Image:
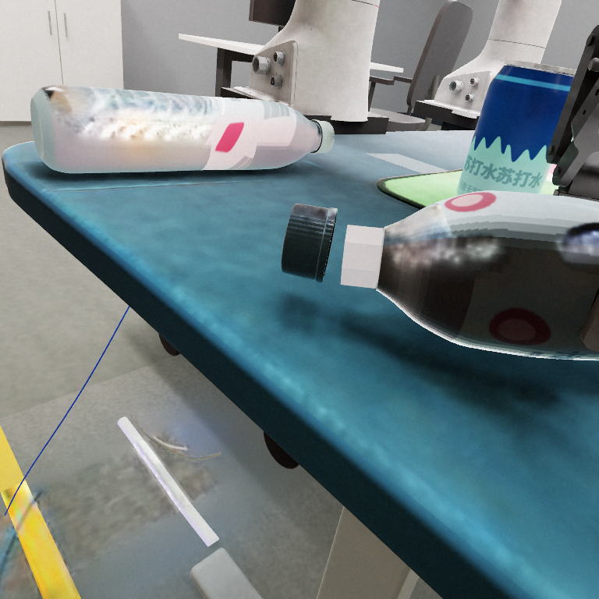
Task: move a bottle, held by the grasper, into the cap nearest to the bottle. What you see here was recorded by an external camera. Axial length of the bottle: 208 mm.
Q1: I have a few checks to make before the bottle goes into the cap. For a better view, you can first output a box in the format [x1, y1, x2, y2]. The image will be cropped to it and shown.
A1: [280, 100, 570, 390]
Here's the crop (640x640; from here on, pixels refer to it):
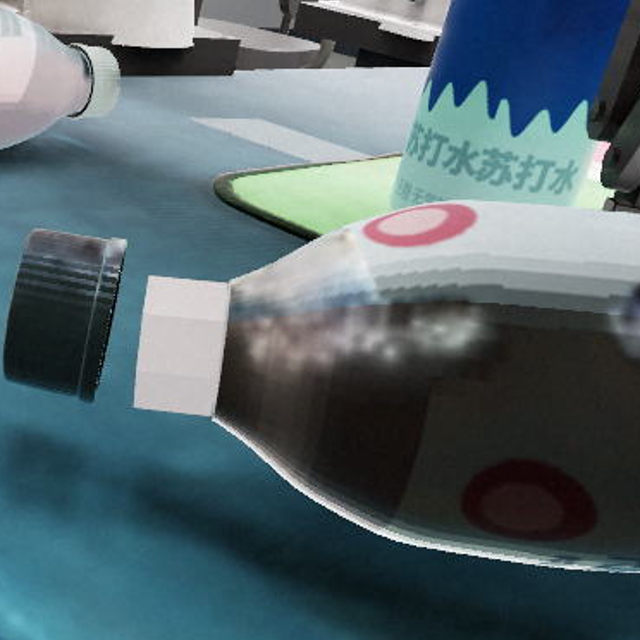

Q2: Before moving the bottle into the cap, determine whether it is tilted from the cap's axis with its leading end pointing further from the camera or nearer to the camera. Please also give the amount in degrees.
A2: further, 3 degrees

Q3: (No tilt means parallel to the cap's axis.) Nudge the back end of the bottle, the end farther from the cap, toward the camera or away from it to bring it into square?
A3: Away from it

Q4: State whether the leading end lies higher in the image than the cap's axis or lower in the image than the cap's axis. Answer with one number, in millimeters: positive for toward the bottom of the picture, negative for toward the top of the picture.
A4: +2

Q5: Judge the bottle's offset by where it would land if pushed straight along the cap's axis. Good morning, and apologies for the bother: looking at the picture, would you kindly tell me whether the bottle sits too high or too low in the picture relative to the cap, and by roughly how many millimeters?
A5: Too low, by 2 mm

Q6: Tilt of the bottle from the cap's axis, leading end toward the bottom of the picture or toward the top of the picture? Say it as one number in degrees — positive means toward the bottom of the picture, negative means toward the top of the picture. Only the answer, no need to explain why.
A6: +5

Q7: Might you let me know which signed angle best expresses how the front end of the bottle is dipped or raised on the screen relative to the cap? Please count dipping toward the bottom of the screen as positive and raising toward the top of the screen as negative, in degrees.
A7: +5°

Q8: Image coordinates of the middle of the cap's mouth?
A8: (110, 323)

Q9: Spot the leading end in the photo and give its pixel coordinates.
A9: (142, 341)

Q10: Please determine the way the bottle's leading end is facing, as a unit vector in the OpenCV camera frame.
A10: [-0.98, -0.12, 0.12]

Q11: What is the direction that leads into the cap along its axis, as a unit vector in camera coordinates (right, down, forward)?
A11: [-0.98, -0.20, 0.06]

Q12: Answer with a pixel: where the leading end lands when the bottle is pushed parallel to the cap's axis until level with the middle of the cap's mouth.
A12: (107, 335)

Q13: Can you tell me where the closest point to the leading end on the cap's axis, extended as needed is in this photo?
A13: (144, 329)
